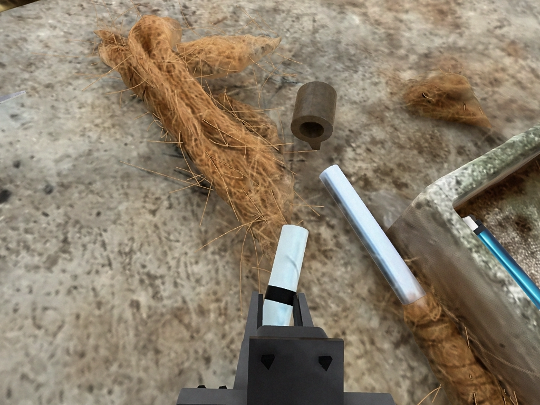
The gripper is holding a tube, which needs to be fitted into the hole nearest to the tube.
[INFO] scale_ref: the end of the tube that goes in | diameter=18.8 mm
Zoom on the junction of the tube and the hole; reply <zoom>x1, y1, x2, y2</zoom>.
<zoom>110, 0, 440, 330</zoom>
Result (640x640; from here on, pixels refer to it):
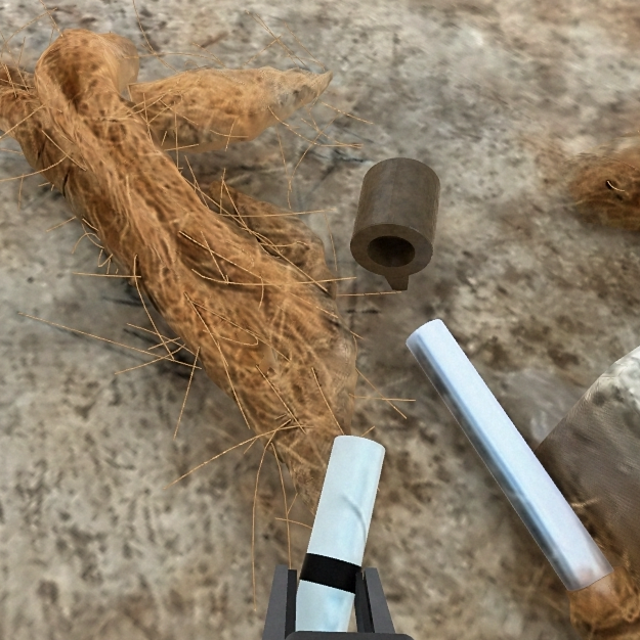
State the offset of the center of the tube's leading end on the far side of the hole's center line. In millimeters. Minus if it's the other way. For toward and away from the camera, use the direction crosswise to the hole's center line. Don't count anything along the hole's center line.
-4
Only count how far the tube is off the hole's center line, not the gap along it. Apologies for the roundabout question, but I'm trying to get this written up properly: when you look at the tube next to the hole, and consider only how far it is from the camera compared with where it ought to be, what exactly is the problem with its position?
It's too close to the camera
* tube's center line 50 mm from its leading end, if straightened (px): (337,585)
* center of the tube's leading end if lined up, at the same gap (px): (359,447)
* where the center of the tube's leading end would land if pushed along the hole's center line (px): (392,246)
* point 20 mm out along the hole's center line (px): (384,289)
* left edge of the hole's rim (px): (366,248)
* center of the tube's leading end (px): (359,444)
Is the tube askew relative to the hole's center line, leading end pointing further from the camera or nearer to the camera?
nearer
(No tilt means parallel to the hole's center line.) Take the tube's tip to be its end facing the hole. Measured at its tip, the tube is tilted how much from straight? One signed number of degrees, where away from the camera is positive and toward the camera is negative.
-3°
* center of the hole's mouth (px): (390,252)
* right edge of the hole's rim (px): (415,255)
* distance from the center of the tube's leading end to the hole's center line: 4 mm
